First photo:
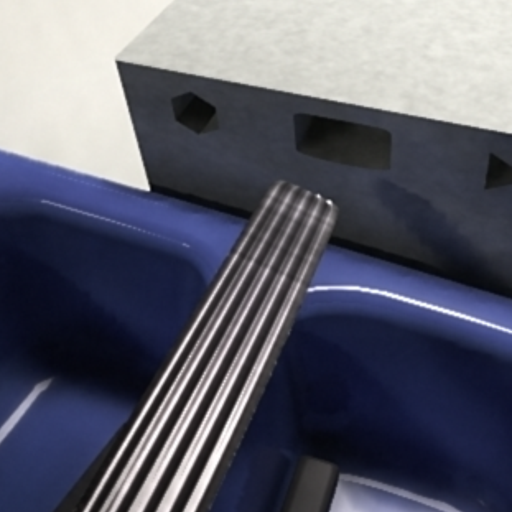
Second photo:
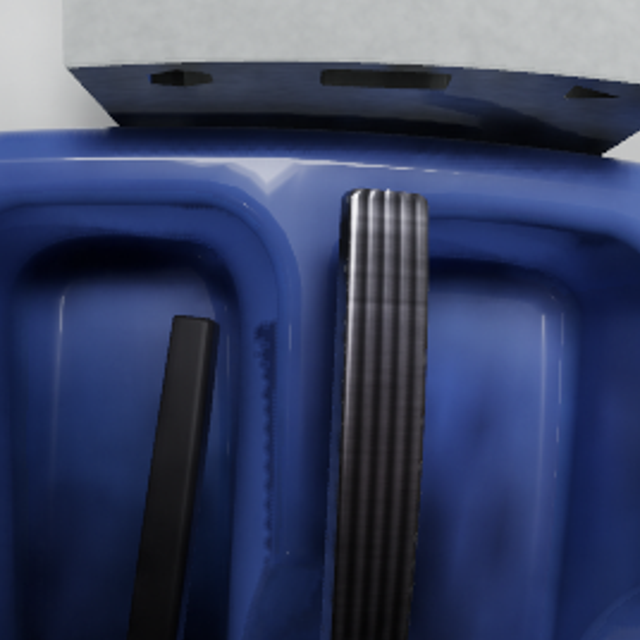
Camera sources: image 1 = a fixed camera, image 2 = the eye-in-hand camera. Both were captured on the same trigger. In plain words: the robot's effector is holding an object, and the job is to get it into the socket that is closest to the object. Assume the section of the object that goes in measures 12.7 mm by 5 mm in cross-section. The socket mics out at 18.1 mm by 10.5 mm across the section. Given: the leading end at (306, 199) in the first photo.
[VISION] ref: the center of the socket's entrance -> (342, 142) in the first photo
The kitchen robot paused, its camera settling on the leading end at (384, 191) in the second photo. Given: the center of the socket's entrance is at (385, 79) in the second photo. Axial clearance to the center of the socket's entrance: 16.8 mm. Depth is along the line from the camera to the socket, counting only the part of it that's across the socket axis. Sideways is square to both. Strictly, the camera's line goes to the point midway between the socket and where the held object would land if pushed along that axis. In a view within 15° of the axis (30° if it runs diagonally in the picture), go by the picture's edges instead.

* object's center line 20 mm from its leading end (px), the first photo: (252, 300)
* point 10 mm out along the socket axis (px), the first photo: (323, 180)
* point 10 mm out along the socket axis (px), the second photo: (387, 147)
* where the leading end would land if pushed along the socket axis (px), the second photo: (382, 76)
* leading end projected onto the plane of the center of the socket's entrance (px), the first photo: (338, 134)

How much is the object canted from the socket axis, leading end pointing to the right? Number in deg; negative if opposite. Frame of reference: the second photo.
1.4

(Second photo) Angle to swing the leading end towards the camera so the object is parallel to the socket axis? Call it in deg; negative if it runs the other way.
-0.8

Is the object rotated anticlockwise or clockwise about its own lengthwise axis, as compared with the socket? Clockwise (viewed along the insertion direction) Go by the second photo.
clockwise

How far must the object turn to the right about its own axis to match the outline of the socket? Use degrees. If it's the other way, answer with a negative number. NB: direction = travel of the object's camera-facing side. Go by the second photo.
-19.1

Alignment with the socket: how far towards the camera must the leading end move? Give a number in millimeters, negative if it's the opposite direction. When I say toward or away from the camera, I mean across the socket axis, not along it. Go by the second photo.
-2

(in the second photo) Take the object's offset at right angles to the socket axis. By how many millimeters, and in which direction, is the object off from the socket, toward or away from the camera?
2 mm toward the camera

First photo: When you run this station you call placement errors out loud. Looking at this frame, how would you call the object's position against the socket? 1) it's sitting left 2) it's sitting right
1
